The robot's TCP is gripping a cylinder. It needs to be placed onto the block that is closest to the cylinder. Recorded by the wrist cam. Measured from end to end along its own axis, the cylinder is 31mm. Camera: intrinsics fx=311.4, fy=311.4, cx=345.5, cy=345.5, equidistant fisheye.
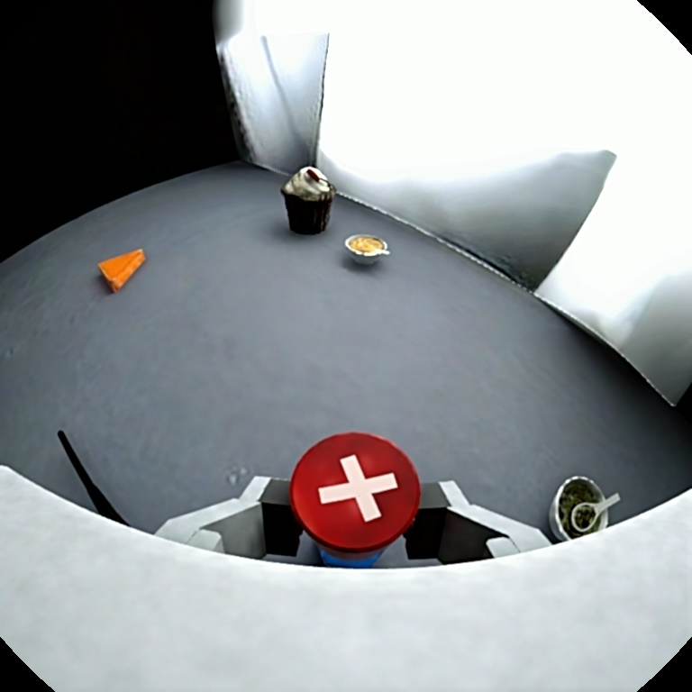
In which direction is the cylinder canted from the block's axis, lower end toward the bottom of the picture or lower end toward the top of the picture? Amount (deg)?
Down, 1°

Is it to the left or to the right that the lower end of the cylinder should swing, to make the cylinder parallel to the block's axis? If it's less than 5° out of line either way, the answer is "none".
none

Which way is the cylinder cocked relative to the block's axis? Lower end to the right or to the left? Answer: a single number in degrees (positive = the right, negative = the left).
+4

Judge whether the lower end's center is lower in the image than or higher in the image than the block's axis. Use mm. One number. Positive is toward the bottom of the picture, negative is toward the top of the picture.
-2.6

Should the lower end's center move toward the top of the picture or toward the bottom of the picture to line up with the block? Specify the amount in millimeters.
Down, 2.6 mm

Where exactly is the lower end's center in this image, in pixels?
[353, 514]

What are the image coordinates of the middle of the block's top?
[352, 534]

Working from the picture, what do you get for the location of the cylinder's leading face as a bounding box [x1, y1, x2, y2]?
[305, 471, 401, 560]

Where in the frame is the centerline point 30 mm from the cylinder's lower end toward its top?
[355, 488]

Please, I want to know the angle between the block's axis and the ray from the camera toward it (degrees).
9°

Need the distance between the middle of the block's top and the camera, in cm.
13.2 cm

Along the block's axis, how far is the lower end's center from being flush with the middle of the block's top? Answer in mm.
Unclear when looking along the axis: roughly 25 to 39 mm. A side view would help.

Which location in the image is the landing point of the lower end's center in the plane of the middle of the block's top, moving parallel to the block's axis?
[347, 528]
